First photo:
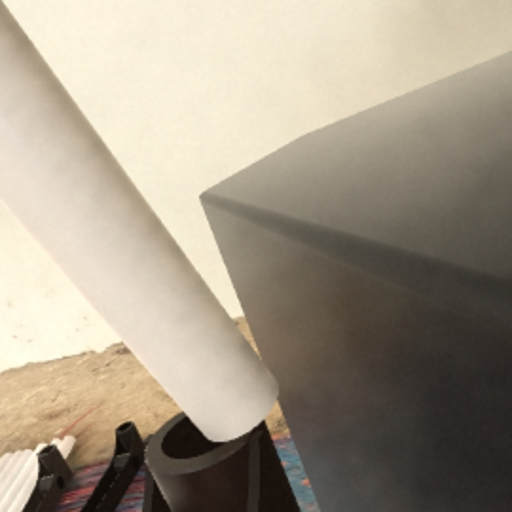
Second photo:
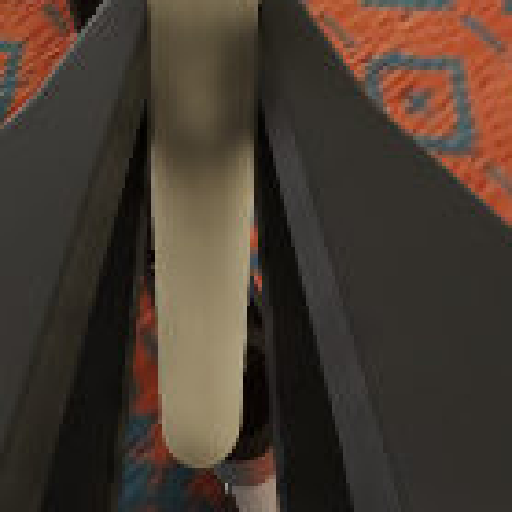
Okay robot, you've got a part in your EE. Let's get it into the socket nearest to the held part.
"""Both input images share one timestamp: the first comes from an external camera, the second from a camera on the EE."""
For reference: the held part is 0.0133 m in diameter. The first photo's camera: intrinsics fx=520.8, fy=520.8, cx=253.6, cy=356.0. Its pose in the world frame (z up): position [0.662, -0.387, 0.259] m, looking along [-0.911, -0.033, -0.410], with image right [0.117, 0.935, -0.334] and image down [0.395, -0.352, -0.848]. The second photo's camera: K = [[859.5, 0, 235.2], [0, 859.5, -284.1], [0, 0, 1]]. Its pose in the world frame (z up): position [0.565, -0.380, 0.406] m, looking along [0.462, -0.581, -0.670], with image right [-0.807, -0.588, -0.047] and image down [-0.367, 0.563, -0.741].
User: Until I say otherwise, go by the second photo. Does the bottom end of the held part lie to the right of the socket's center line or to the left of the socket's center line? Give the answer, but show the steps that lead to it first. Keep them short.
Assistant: Bottom at (201, 418), socket at (237, 389)
Gap along the axis ≈ 2.9 mm
Pushed straight in, it lands at (202, 422)
Its miss has a component of 35.0 px to the left
Scale that way ≈ 5.78 px/mm
Offset = 35.0 / 5.78 = 6.1 mm
Final answer: Left

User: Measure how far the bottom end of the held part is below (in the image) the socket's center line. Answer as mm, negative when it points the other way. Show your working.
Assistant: Bottom at (201, 418), socket at (237, 389)
Gap along the axis ≈ 2.9 mm
Pushed straight in, it lands at (202, 422)
Its miss has a component of 32.8 px toward the bottom of the picture
Scale that way ≈ 7.33 px/mm
Offset = 32.8 / 7.33 = 4.5 mm
Final answer: 4.5

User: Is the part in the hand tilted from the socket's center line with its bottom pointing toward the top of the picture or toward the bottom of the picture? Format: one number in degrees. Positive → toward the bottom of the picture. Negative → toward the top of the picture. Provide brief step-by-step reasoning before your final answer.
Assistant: Bottom at (201, 418)
50 mm back along its center line: (202, 250)
If it were straight, that would be at (172, 344)
The difference has a component of 96.7 px toward the top of the picture
At about 8.68 px/mm, that's 96.7 / 8.68 = 11.1 mm
Its back end leans asin(11.1 / 50) = 13° that way, so its bottom points toward the bottom of the picture
Final answer: 13

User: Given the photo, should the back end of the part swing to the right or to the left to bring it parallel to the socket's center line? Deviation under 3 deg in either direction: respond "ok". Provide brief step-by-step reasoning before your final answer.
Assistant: Bottom at (201, 418)
50 mm back along its center line: (202, 250)
If it were straight, that would be at (172, 344)
The difference has a component of 25.2 px to the right
At about 7.39 px/mm, that's 25.2 / 7.39 = 3.4 mm
Its back end leans asin(3.4 / 50) = 4° that way, so its bottom points to the left
Final answer: Left

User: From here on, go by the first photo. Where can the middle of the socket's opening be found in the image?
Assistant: (202, 431)

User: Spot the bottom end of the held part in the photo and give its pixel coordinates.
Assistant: (240, 406)

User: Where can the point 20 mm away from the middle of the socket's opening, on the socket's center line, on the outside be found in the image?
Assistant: (148, 318)

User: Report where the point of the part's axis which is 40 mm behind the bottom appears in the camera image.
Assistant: (52, 169)

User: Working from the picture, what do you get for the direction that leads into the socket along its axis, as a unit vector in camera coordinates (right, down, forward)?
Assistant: [0.33, 0.85, 0.41]

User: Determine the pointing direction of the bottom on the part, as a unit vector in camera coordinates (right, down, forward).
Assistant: [0.52, 0.72, 0.46]

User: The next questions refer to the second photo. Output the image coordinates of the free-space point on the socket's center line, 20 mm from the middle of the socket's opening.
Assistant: (232, 361)

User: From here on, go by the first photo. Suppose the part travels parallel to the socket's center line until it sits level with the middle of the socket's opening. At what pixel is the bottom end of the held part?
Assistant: (246, 422)
